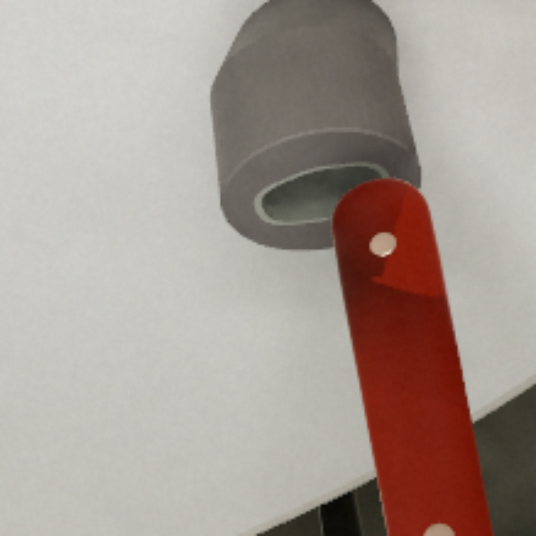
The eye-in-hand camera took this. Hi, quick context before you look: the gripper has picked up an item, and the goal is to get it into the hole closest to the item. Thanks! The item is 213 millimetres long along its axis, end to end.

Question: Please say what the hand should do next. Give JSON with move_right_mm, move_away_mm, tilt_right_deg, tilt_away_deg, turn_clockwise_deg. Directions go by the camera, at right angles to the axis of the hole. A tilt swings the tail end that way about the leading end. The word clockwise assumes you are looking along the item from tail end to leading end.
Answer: {"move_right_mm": -9.6, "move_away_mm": 6.1, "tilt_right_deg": 1, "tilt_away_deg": 0, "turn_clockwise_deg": 0}
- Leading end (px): (374, 184)
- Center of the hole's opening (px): (323, 194)
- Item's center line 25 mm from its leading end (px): (396, 303)
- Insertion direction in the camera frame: [-0.19, -0.73, 0.65]
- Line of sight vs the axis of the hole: 55 deg
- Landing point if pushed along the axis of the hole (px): (370, 165)
